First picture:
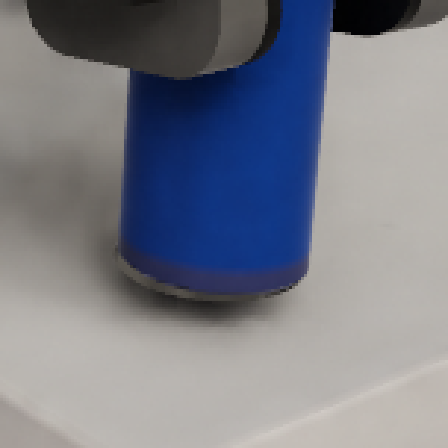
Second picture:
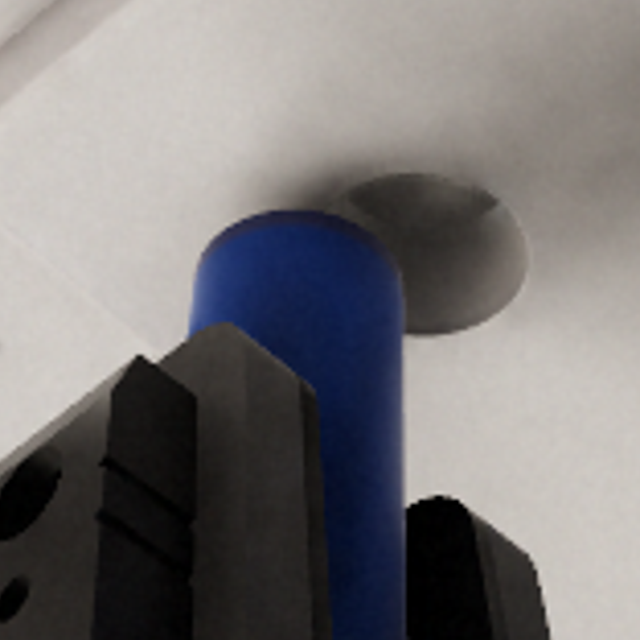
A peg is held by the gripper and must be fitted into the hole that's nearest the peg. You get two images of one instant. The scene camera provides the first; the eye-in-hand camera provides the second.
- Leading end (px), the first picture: (211, 259)
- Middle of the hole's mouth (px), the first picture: (207, 259)
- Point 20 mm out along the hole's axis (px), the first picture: (219, 54)
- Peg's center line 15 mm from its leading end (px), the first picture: (224, 96)
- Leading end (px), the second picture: (297, 283)
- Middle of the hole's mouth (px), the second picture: (417, 258)
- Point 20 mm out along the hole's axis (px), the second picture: (408, 446)
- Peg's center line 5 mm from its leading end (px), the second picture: (295, 329)
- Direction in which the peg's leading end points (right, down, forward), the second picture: [0.14, -0.65, 0.75]
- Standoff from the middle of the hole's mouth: 4 mm
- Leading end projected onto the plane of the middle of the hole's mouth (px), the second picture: (302, 249)
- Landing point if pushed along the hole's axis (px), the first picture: (209, 302)
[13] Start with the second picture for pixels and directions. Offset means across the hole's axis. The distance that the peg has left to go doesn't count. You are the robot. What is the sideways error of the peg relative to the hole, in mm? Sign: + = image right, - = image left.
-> -9 mm
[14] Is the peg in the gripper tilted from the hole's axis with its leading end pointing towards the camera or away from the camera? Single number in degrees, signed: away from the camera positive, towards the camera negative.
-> -1
